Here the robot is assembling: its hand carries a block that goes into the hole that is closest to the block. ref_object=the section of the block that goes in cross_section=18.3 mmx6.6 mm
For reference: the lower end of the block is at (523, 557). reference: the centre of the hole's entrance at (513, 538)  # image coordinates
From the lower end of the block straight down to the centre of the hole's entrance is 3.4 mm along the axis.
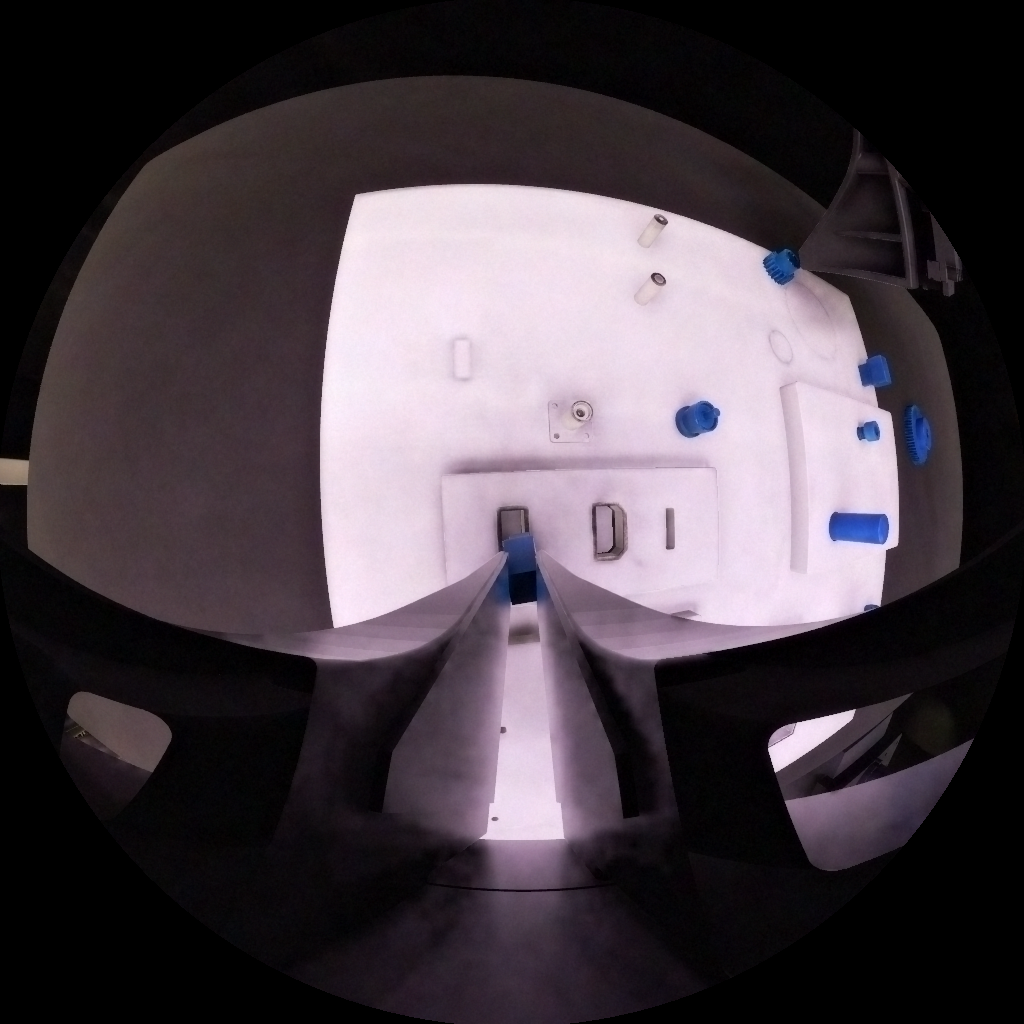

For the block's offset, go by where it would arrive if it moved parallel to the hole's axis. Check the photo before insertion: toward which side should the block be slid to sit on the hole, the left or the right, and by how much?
The left, 3.1 mm
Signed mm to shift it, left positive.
3.1 mm
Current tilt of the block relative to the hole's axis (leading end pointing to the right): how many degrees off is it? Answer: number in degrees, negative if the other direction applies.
+8.1
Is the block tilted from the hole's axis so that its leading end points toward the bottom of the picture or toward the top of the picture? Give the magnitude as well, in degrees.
11.0 degrees up
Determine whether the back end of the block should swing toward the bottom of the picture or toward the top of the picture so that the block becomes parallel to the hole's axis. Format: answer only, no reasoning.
up
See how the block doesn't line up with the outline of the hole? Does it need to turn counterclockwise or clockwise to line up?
clockwise
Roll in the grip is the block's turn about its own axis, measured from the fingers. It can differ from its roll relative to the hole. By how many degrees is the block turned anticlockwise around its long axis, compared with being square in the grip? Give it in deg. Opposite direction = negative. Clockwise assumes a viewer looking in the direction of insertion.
+8.9
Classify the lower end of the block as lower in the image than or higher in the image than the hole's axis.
lower
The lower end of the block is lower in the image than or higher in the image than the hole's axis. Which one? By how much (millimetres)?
6.6 mm lower
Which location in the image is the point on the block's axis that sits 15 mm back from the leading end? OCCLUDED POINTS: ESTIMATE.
(524, 573)
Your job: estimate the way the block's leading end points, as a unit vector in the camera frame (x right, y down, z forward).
[0.03, -0.21, 0.98]
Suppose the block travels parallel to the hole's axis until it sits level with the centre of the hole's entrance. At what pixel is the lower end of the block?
(522, 556)
